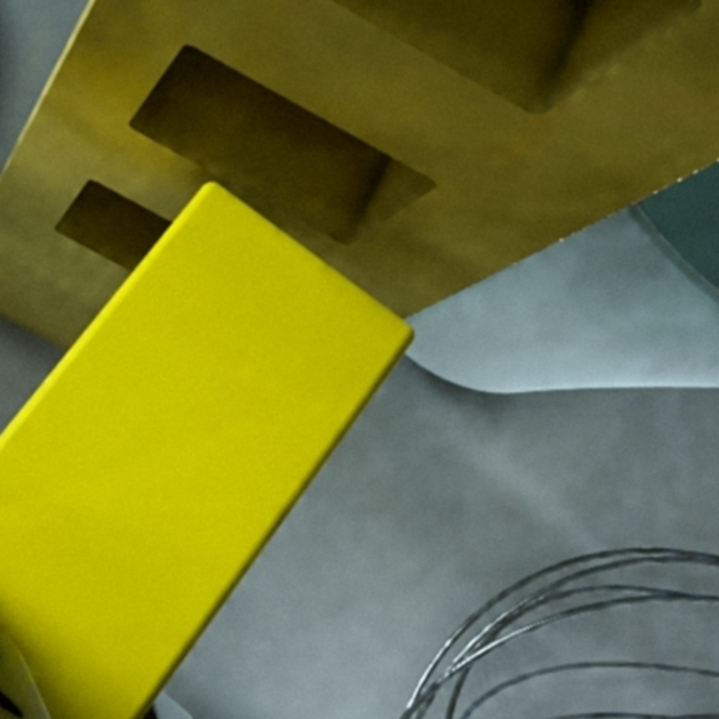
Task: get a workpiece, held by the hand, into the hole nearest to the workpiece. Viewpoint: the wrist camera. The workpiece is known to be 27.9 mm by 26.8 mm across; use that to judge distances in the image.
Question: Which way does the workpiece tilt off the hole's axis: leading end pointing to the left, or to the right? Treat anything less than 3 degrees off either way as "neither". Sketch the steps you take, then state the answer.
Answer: Leading end at (288, 296)
30 mm back along its center line: (125, 510)
If it were straight, that would be at (170, 544)
The difference has a component of 55.3 px to the left
At about 9.63 px/mm, that's 55.3 / 9.63 = 5.7 mm
Its rear end leans asin(5.7 / 30) = 11° that way, so its leading end points to the right
Answer: right
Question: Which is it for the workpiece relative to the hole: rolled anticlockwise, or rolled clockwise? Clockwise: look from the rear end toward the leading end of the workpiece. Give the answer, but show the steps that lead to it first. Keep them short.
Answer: Across its leading end, its midline runs from (190, 224) to (387, 369)
Matched to the hole, that would run from (194, 218) to (382, 374)
So it's rolled about 8° anticlockwise
Answer: anticlockwise
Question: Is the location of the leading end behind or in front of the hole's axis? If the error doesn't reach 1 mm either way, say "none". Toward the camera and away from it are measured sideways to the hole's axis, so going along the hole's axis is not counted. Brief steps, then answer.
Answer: Leading end at (288, 296), hole at (273, 153)
Gap along the axis ≈ 9.5 mm
Pushed straight in, it lands at (323, 222)
Its miss has a component of 40.8 px away from the viewer
Scale that way ≈ 3.19 px/mm
Offset = 40.8 / 3.19 = 12.8 mm
Answer: behind
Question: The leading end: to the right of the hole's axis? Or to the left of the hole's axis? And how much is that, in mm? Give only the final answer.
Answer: right, 8.1 mm
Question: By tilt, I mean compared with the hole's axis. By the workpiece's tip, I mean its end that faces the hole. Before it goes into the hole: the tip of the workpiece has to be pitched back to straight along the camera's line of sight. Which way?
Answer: Toward the lens
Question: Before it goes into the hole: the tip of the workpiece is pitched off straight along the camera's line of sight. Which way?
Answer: Away from the lens
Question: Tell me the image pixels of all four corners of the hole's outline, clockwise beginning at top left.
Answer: (185, 41), (440, 184), (347, 247), (126, 125)
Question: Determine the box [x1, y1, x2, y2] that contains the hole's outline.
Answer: [126, 41, 440, 247]
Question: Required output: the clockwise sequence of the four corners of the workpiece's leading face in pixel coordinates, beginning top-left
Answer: (211, 174), (422, 329), (356, 405), (172, 268)
